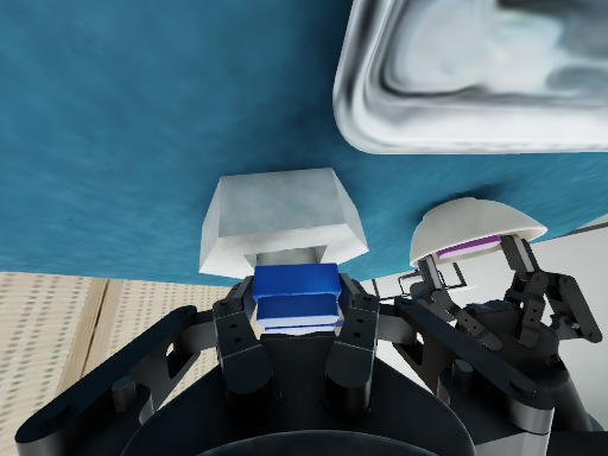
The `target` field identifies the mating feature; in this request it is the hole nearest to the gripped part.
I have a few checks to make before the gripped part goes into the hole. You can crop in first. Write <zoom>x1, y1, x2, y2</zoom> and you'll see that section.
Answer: <zoom>160, 180, 360, 380</zoom>
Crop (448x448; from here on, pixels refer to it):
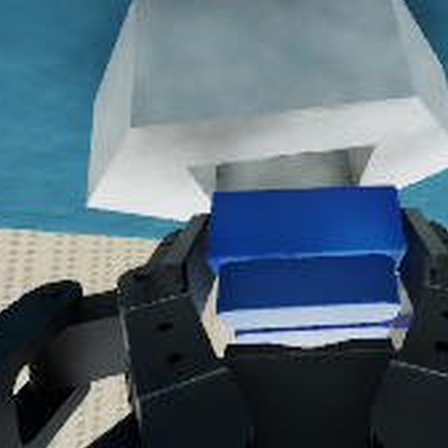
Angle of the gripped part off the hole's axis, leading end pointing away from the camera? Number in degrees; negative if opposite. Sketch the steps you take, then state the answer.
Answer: If it were straight, the gripped part would be seen about 79° from end-on
It's seen about 68° from end-on
Its rear end leans 79 - 68 = 11° nearer to the camera, so its leading end points further from the camera
Answer: 11
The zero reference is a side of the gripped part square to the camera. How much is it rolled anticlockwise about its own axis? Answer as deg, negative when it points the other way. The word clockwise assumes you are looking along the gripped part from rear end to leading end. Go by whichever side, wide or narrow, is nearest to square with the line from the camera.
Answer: 1
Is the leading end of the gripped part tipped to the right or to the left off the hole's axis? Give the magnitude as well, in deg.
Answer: 6° right
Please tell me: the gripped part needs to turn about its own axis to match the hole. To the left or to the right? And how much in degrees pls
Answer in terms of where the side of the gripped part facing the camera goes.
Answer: 1° right
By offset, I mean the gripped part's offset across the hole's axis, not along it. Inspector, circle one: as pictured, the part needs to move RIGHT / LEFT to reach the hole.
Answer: Left
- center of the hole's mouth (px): (285,182)
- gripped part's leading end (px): (307,223)
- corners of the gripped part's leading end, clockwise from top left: (212,189), (396,182), (377,248), (239,254)
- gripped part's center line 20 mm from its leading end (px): (308,277)
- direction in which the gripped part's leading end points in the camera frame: [-0.05, -0.80, 0.60]
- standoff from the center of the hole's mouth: 16.9 mm
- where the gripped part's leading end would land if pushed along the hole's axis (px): (301,180)
